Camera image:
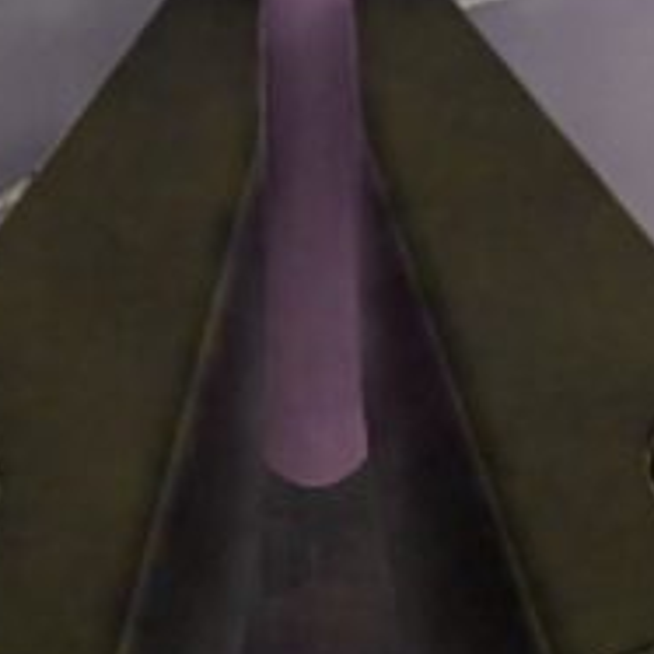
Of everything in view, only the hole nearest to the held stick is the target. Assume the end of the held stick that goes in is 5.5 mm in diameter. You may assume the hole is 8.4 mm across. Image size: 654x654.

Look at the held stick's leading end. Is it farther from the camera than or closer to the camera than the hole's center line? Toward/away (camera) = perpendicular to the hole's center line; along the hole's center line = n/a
farther

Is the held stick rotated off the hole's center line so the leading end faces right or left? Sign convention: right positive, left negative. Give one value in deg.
-0.6

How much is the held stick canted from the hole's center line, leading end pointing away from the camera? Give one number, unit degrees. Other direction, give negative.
6.9

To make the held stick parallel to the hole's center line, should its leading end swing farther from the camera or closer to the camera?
closer

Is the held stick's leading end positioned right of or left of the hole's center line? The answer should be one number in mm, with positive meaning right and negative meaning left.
4.2

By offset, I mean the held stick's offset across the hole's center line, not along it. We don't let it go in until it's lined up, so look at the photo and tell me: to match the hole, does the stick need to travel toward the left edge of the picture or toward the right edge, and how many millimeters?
Toward the left edge, 4.2 mm

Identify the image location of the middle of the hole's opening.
(241, 558)

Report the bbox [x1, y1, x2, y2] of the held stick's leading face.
[264, 431, 366, 494]

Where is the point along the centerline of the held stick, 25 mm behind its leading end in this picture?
(307, 57)

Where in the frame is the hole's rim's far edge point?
(240, 515)

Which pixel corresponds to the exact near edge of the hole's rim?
(242, 604)

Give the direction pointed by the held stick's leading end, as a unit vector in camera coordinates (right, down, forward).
[-0.02, 0.86, 0.51]

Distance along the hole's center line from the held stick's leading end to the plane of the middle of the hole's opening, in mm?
4.4 mm

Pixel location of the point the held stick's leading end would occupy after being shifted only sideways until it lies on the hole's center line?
(237, 488)

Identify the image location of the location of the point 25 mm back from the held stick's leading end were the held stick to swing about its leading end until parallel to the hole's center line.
(299, 31)

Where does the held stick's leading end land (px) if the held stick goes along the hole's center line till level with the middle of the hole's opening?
(317, 531)

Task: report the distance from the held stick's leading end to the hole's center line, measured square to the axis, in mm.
4.7 mm
